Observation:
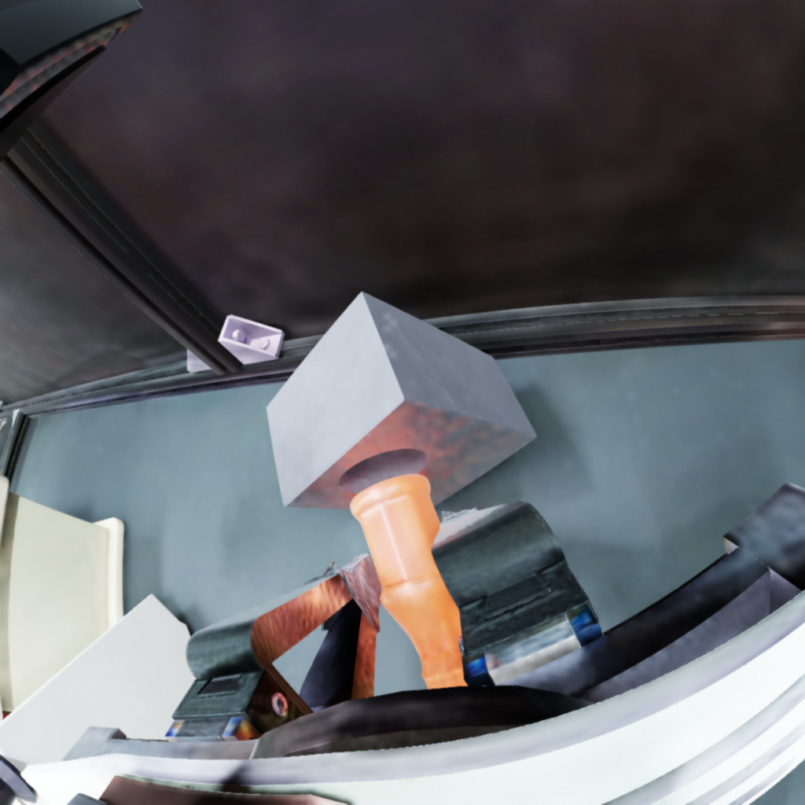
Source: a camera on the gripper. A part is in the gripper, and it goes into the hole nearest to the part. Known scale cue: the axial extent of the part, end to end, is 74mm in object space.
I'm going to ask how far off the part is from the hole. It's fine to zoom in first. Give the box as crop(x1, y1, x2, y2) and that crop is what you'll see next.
crop(260, 380, 680, 800)
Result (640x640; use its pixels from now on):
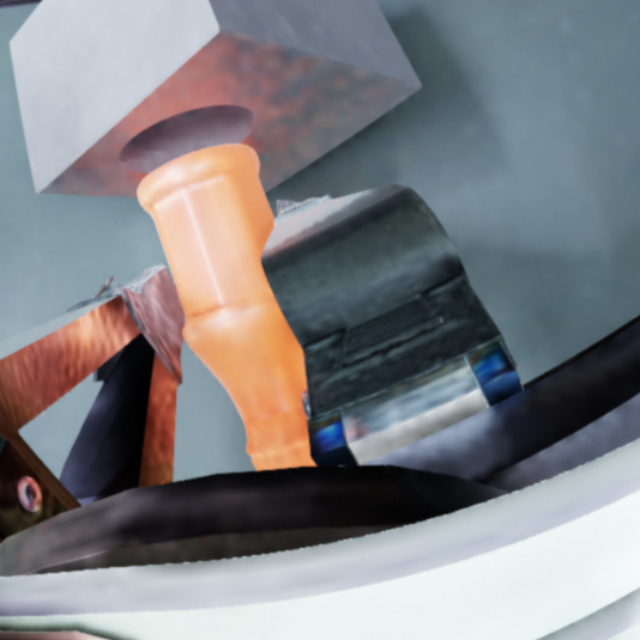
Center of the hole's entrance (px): [188, 142]
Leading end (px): [194, 169]
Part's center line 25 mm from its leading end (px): [230, 266]
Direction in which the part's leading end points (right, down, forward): [-0.33, -0.82, 0.47]
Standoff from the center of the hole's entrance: 1.4 mm
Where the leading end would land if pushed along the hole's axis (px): [193, 163]
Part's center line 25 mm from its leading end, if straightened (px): [227, 265]
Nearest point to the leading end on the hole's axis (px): [190, 147]
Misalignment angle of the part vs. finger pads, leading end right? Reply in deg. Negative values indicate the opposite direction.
0
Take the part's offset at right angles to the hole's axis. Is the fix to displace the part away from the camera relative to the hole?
No
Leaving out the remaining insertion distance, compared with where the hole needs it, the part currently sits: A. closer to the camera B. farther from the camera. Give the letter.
B
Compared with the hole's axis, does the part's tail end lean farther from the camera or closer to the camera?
Farther
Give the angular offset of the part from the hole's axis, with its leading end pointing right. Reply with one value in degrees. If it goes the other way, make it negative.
-1
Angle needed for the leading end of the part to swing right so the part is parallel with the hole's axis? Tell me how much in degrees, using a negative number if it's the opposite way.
1
